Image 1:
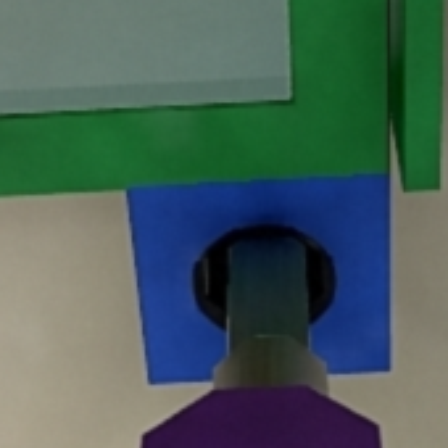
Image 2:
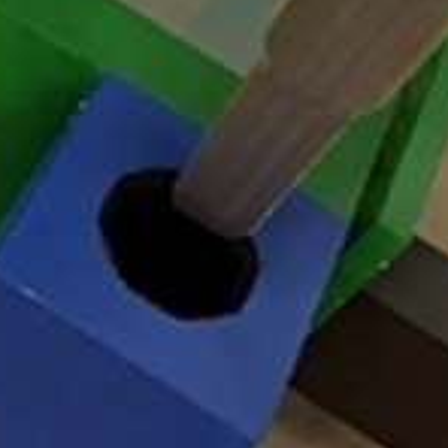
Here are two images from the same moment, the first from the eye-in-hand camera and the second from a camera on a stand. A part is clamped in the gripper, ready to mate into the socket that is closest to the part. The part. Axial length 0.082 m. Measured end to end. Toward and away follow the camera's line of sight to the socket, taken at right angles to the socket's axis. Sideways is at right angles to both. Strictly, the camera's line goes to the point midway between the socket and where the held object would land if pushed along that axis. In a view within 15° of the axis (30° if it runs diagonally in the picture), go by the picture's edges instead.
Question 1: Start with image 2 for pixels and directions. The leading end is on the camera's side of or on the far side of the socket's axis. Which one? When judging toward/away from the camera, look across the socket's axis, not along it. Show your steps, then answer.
Image 2: leading end at (209, 202), socket at (179, 242)
Image 1: leading end at (267, 260), socket at (264, 283)
Let g be the gap along the axis, d the offset away from image 2's camera, and s the offset to the right in image 2
s ≈ -0.3 mm
In image 2 it looks 4.6 mm out along the axis: 0.65 g + 0.76 d = 4.6
In image 1 it looks -2.4 mm out along the axis: 0.6 g - 0.78 d + 0.14 s = -2.4
Solving: g = 1.9 mm, d = 4.5 mm
=> Far side
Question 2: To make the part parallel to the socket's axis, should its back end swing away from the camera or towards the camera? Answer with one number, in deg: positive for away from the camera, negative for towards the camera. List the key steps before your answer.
If it were straight, the part would be seen about 42° from end-on
It's seen about 45° from end-on
Its back end leans 45 - 42 = 3° away from the camera, so its leading end points towards the camera
=> -3
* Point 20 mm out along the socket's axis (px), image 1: (269, 402)
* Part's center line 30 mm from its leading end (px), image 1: (272, 436)
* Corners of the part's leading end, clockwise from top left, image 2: (189, 158), (253, 199), (230, 248), (164, 206)
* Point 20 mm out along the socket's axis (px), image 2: (284, 123)
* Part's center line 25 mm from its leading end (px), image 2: (348, 33)
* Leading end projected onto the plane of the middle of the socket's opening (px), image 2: (200, 212)
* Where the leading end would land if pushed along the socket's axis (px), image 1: (267, 250)
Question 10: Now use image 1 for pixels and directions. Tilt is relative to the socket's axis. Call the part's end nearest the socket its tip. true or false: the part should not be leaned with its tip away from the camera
true
